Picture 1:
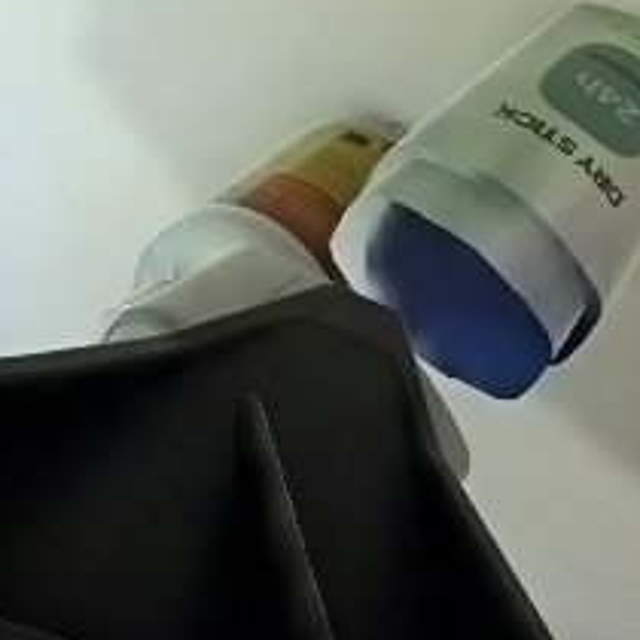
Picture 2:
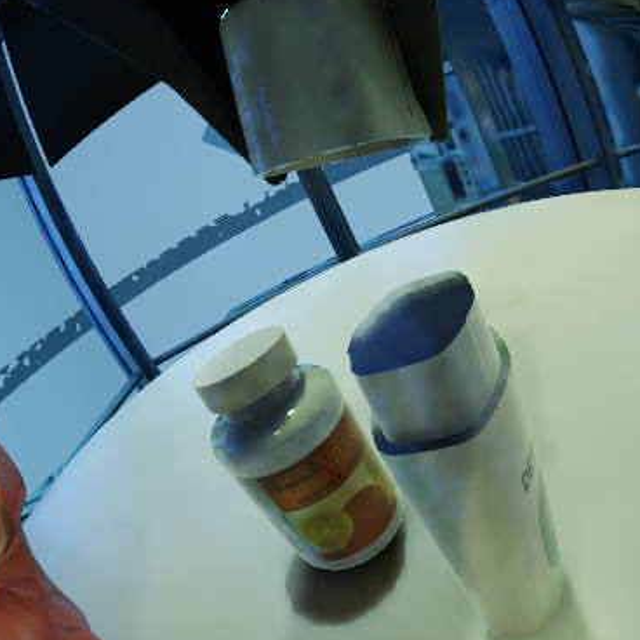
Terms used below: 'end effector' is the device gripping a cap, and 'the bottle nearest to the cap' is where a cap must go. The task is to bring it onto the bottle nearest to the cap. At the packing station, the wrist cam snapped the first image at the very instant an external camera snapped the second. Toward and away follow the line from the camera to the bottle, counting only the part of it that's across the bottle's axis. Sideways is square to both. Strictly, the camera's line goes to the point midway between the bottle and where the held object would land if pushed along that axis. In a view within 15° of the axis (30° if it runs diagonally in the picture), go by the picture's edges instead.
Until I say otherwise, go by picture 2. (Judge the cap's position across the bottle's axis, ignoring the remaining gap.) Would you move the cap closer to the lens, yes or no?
Yes
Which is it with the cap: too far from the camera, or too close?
Too far from the camera, 2.7 mm.
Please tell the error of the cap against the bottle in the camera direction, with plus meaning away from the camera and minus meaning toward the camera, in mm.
+2.7 mm
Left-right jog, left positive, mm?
1.8 mm
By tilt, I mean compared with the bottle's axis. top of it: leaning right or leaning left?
right
